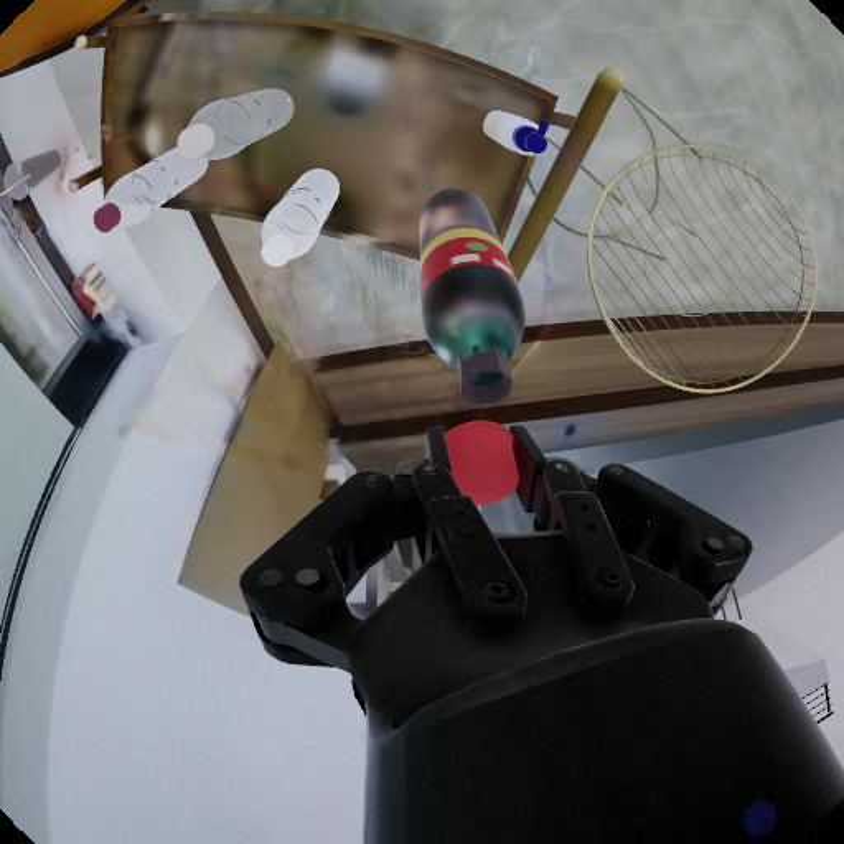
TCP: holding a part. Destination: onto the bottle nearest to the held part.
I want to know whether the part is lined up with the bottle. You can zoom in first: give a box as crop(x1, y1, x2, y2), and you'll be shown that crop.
crop(380, 340, 560, 520)
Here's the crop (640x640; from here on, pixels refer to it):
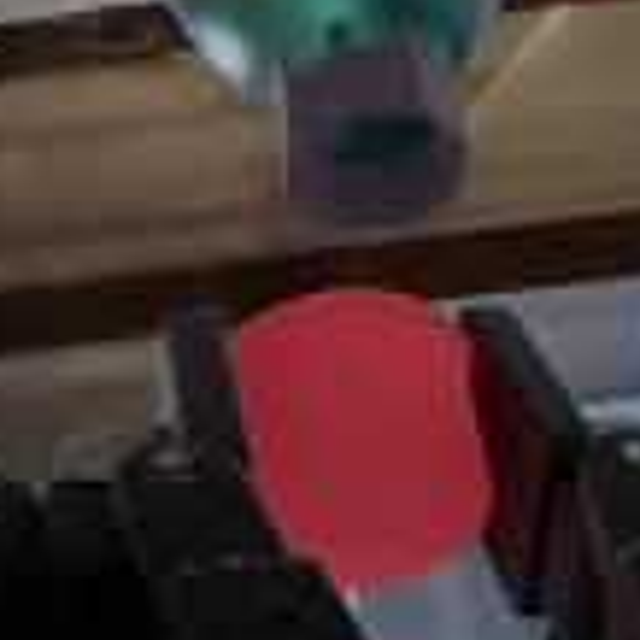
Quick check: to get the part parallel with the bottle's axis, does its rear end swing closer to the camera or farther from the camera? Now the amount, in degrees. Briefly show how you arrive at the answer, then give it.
Leading end at (339, 382)
20 mm back along its center line: (360, 519)
If it were straight, that would be at (357, 526)
The difference has a component of 6.3 px closer to the camera
At about 4.38 px/mm, that's 6.3 / 4.38 = 1.4 mm
Its rear end leans asin(1.4 / 20) = 4° that way, so its leading end points farther from the camera
Answer: 4 degrees farther
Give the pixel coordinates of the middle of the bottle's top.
(375, 172)
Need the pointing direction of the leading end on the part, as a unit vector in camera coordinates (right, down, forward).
[-0.03, -0.72, 0.69]
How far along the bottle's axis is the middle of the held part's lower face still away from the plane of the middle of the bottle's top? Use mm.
33.7 mm
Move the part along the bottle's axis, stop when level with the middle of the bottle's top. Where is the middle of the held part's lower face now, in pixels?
(313, 179)
